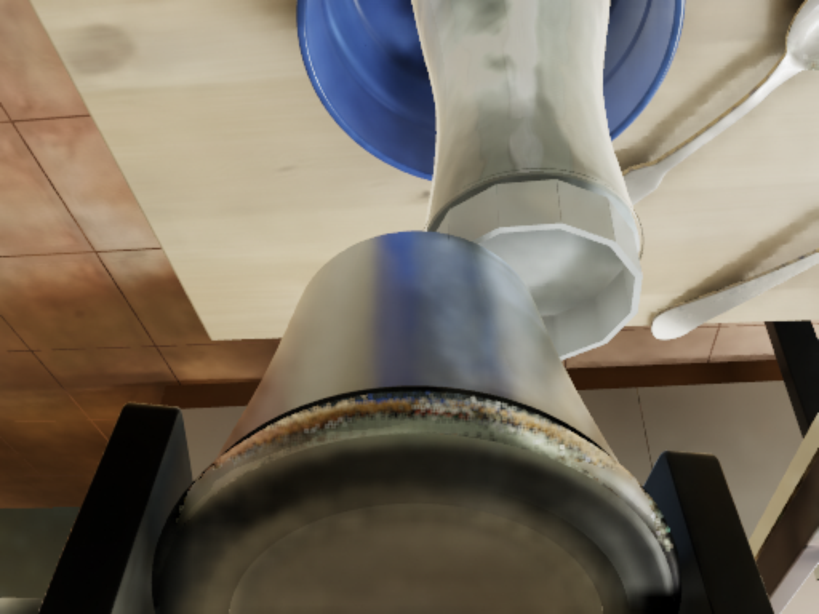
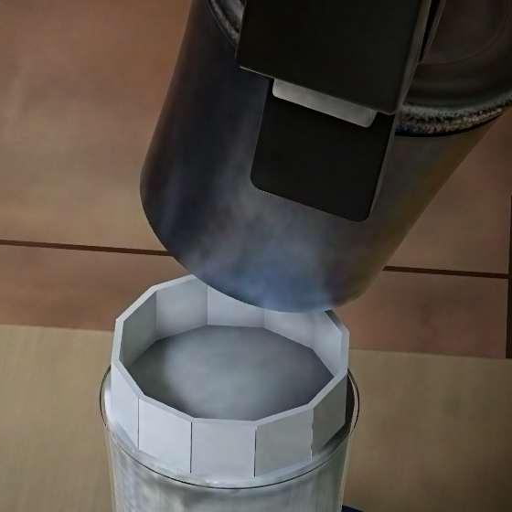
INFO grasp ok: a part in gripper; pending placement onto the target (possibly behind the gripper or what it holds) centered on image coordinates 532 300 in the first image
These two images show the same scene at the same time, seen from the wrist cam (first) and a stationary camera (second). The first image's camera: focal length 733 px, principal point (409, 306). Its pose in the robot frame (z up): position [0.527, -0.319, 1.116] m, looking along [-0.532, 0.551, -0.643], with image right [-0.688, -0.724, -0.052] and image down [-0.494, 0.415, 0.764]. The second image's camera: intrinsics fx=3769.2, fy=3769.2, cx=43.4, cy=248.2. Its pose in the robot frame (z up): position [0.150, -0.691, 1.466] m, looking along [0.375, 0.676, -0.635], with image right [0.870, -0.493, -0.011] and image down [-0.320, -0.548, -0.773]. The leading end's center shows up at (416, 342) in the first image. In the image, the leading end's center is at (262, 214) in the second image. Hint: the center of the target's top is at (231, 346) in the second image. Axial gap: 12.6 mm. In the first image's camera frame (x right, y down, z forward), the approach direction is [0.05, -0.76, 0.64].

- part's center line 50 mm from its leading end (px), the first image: (415, 548)
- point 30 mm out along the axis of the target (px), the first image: (542, 428)
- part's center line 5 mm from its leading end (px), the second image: (271, 196)
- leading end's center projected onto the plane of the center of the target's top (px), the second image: (261, 267)
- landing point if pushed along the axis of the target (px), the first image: (419, 293)
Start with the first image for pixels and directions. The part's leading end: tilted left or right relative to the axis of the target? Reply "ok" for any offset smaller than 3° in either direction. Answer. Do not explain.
left
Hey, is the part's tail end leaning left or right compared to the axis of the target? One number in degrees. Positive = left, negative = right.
-4
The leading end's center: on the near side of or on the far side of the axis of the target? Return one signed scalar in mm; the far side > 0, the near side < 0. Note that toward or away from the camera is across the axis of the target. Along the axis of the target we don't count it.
-2.6
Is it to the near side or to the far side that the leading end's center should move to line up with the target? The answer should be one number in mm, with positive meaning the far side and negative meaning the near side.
2.6
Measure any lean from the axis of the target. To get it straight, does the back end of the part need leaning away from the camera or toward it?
Away from the camera
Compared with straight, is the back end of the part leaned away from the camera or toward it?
Toward the camera
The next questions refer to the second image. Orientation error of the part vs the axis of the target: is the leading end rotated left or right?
left
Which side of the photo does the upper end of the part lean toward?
The right.
